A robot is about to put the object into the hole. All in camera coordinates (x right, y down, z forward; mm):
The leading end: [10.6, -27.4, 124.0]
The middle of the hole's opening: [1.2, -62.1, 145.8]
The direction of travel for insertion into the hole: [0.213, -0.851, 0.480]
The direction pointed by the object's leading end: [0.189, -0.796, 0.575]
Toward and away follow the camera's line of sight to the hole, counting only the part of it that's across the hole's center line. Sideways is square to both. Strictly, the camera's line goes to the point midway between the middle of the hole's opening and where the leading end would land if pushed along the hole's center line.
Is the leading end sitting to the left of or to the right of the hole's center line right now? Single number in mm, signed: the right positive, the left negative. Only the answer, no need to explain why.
+17.3
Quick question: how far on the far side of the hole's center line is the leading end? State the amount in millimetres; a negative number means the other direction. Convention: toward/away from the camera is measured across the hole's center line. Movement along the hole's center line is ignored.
-5.0
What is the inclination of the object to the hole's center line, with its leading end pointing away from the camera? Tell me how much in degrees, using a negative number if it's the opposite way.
+6.4
